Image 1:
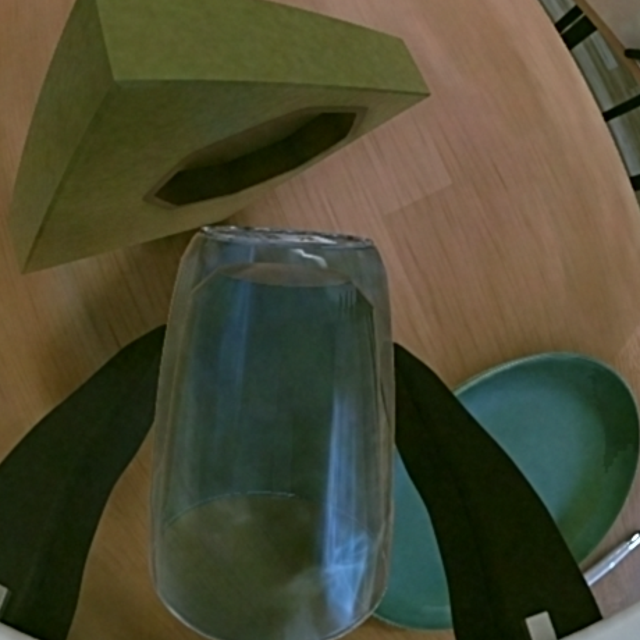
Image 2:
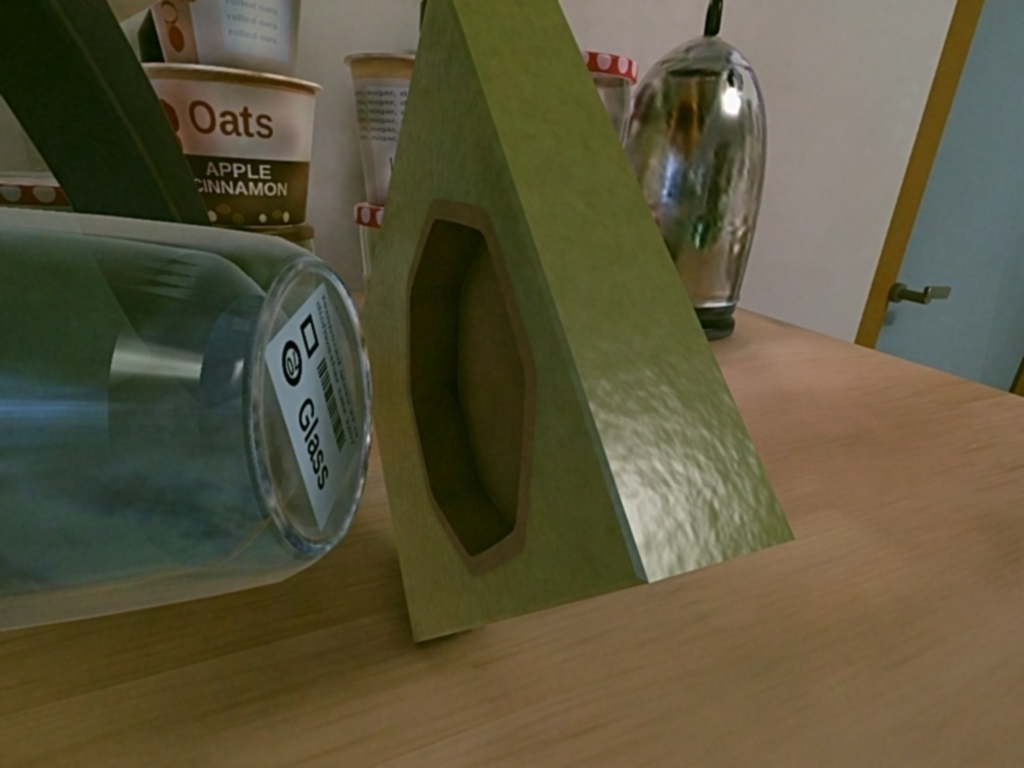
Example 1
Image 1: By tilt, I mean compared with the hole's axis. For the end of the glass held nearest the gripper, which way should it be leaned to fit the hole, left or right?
right

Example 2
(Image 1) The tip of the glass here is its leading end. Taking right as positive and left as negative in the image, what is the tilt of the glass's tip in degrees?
26°

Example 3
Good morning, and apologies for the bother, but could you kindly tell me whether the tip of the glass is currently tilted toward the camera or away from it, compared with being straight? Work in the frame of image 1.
Toward
